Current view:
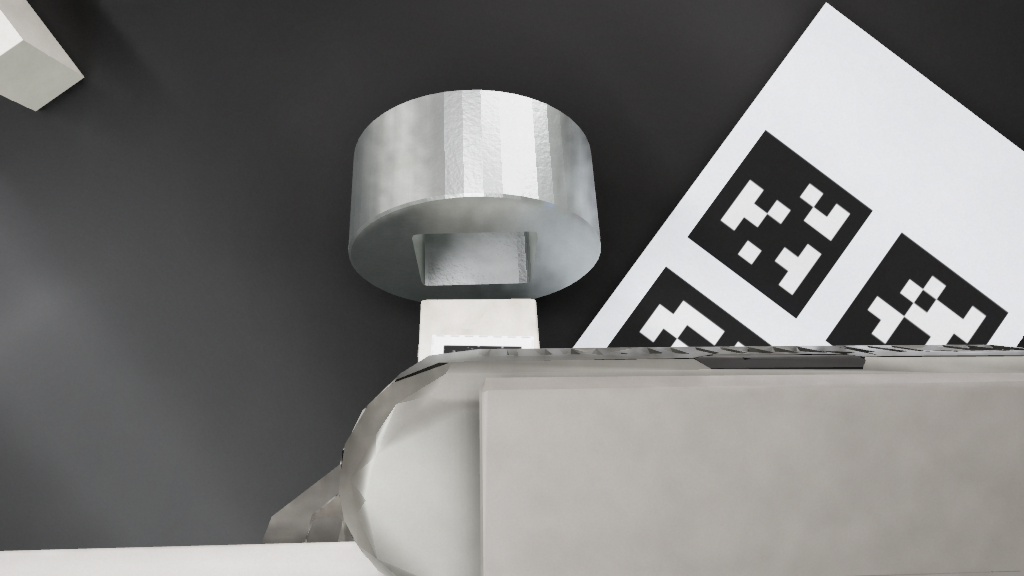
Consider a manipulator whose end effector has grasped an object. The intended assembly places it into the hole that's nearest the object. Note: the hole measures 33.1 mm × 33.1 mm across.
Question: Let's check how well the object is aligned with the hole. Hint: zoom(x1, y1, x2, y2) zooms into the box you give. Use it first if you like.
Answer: zoom(380, 150, 590, 360)
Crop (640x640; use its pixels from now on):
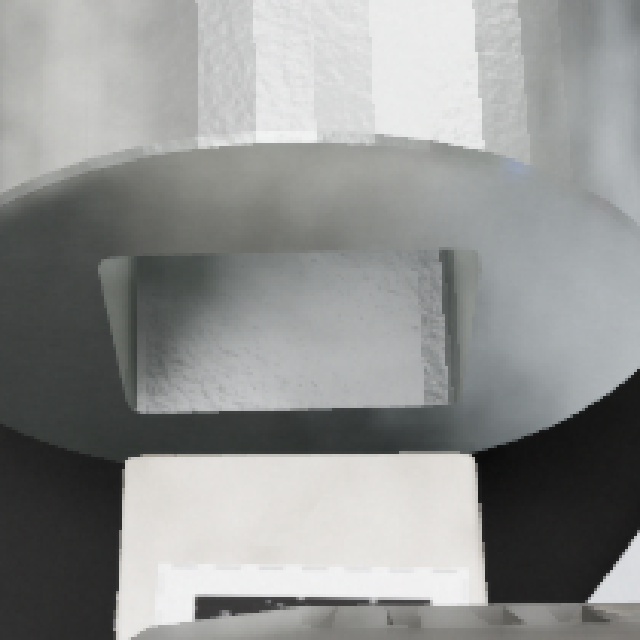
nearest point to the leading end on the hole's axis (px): (297, 526)
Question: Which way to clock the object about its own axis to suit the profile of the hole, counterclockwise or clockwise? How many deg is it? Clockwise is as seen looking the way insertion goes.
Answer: counterclockwise, 1°
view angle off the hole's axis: 64°
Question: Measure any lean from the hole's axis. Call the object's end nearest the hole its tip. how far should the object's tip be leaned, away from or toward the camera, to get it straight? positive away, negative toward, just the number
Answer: -14°
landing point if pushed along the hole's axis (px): (295, 362)
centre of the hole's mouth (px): (293, 337)
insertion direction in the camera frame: [-0.04, -0.92, 0.40]
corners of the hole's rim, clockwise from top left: (94, 256), (483, 247), (460, 405), (129, 414)
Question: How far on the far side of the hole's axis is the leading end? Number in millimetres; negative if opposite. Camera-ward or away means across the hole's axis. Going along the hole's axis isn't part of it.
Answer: +5
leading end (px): (300, 547)
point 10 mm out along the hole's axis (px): (295, 436)
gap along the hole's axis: 19 mm
